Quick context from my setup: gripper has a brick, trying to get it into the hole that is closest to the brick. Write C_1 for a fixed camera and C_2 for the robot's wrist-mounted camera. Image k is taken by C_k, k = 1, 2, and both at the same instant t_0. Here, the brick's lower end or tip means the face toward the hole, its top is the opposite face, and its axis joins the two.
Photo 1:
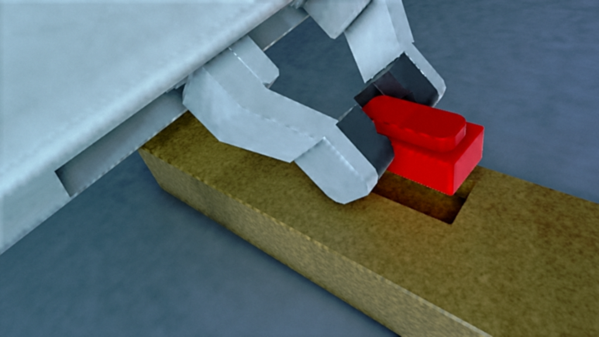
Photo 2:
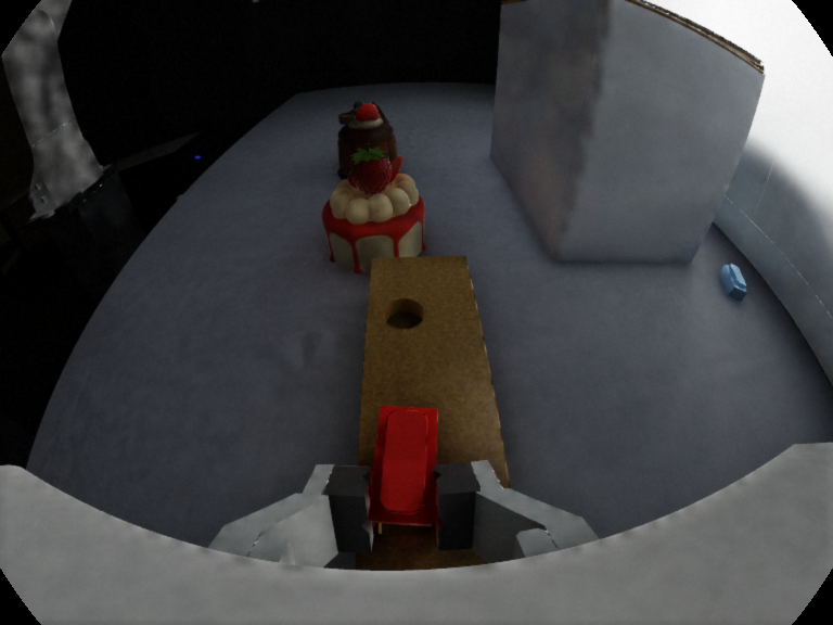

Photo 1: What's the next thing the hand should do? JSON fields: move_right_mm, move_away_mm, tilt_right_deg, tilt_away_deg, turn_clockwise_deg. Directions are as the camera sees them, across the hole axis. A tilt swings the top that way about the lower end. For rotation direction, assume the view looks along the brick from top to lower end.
{"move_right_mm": -0.7, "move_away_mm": 0.5, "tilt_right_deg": 4, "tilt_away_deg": -1, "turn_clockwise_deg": -5}

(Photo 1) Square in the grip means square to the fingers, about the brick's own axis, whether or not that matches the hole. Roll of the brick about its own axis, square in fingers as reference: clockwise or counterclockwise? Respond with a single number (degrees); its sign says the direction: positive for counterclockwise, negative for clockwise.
-6

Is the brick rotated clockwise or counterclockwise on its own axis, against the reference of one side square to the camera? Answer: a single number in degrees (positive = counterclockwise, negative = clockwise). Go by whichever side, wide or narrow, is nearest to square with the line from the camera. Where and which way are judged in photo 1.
-34
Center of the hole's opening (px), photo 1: (408, 181)
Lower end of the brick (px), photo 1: (412, 156)
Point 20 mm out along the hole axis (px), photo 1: (410, 129)
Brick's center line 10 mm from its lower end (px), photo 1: (410, 127)
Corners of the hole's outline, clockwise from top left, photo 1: (374, 147), (476, 182), (451, 225), (345, 181)
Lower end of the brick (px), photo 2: (405, 470)
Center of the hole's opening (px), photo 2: (407, 482)
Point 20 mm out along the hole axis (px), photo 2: (404, 464)
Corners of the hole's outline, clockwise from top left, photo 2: (379, 434), (432, 433), (438, 532), (378, 533)
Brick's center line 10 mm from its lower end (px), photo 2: (404, 462)
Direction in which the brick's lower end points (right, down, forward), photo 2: [0.00, 0.62, 0.79]
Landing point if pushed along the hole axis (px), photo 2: (407, 479)
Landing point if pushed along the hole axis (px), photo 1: (410, 182)
